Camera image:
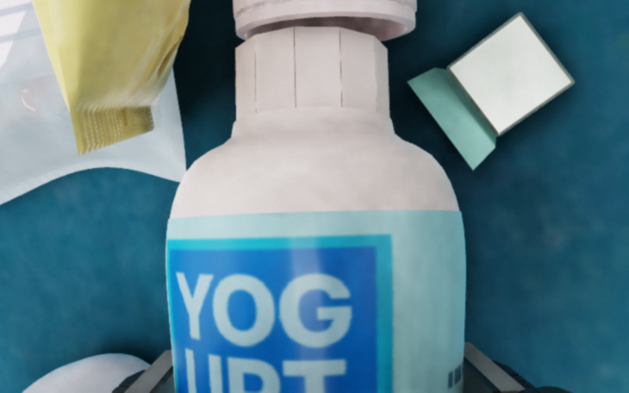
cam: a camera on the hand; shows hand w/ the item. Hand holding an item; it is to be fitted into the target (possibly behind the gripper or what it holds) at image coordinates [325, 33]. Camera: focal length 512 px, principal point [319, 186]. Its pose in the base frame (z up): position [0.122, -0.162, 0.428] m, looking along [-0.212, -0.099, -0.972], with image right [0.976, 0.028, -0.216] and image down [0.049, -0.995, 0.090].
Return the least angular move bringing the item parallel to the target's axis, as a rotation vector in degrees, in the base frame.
[11, 1, -2]

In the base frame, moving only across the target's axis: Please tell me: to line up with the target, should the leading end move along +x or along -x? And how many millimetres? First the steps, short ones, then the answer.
Move right ≈ 3.6 mm, along [0.98, 0.07, -0.21]
Move farther from the camera ≈ -2.5 mm, along [-0.21, 0.01, -0.98]
x: 3.6 × 0.98 + -2.5 × -0.21 = 4.1 mm
Answer: +x, 4.1 mm

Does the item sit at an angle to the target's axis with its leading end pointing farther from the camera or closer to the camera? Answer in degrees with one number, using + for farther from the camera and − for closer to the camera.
11

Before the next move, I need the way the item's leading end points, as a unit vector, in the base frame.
[-0.09, 0.98, -0.17]

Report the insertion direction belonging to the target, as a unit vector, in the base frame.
[-0.06, 1.00, 0.02]

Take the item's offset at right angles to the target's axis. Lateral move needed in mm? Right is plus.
3.6 mm

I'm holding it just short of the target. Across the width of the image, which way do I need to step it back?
To the right.

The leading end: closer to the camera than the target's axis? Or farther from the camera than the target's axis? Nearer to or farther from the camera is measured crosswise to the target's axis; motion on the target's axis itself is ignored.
farther
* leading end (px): [310, 55]
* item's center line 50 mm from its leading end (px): [316, 266]
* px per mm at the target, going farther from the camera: 0.8
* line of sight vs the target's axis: 80°
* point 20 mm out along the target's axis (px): [328, 120]
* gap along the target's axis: 4.4 mm
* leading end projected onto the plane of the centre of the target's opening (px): [310, 36]
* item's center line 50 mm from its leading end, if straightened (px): [318, 260]
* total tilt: 11°
